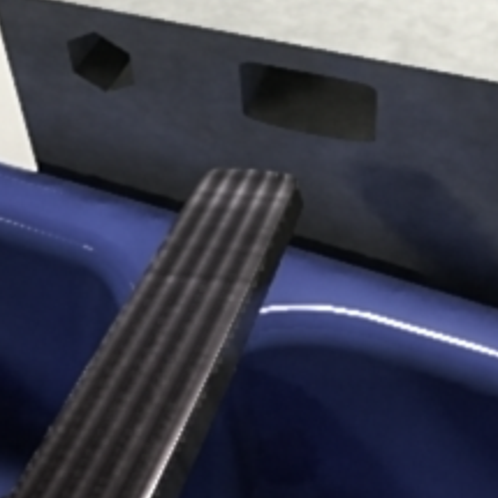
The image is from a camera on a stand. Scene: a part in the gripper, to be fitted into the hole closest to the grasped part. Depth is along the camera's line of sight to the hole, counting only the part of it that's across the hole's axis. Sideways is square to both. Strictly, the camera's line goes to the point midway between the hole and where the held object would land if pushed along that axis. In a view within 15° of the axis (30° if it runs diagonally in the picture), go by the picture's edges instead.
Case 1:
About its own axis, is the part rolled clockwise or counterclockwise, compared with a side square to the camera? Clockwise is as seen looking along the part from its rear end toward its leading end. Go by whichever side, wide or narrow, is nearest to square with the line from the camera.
counterclockwise
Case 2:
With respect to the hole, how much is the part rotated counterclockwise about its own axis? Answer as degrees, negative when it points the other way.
11.5
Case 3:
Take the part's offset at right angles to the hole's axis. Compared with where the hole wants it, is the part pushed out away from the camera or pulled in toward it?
Pulled in
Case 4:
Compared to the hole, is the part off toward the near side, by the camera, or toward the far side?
Toward the near side, 2 mm.
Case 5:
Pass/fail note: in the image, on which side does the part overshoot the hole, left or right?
Left
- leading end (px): [256, 183]
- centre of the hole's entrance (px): [307, 103]
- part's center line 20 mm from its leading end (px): [182, 325]
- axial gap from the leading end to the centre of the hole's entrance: 17 mm
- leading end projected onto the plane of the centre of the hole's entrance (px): [303, 91]
